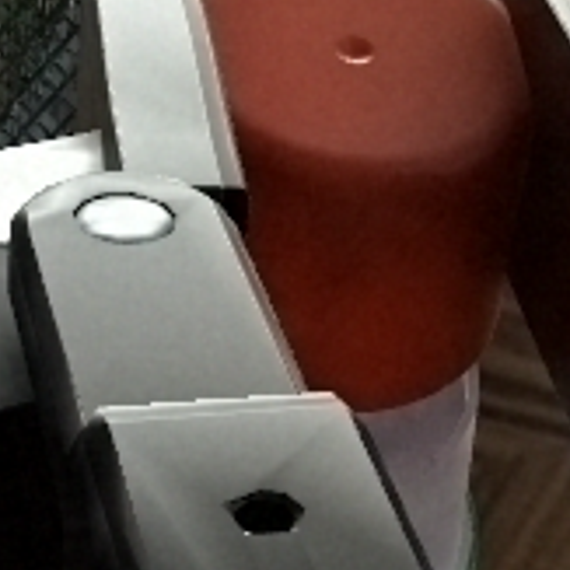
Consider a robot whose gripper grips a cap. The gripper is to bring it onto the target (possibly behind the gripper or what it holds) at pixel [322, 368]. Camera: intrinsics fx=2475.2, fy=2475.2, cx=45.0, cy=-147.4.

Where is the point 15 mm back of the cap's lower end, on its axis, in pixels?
[343, 121]
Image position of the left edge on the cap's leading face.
[135, 249]
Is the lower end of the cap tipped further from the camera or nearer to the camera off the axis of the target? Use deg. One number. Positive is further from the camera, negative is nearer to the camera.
-4
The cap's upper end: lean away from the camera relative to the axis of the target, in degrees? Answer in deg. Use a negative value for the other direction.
4
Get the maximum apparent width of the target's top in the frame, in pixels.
315
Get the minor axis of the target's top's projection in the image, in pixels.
249
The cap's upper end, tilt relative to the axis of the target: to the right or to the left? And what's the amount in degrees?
4° right
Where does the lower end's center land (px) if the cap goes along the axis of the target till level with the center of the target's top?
[310, 368]
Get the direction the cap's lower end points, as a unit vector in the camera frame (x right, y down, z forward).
[-0.05, 0.80, 0.60]
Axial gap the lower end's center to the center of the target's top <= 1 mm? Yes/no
No
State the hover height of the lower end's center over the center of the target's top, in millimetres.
10.8
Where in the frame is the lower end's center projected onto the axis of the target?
[328, 274]
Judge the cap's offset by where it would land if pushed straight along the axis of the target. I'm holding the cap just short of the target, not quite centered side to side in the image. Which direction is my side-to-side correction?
Rightward.
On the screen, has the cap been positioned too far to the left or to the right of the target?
It has been positioned too far to the left.
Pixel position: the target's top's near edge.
[314, 500]
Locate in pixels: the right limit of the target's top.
[481, 382]
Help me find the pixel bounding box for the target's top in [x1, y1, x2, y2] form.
[166, 249, 480, 500]
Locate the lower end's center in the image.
[316, 274]
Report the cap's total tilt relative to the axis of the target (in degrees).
6
